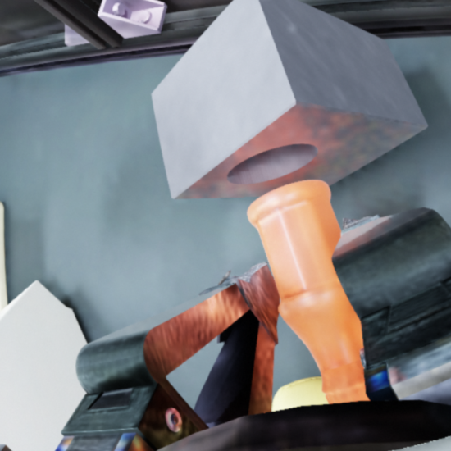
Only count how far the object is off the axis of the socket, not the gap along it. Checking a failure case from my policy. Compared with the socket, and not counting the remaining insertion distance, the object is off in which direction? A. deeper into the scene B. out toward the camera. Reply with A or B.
A

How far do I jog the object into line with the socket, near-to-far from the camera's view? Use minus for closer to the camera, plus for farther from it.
-11 mm

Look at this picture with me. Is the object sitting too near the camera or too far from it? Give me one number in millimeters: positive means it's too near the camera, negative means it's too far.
-11 mm

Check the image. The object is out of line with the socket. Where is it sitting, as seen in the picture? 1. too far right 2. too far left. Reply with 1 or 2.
1

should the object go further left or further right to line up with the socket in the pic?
further left

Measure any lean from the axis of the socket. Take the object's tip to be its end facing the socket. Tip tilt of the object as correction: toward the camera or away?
As correction, the tip should be tilted 3° toward the camera.
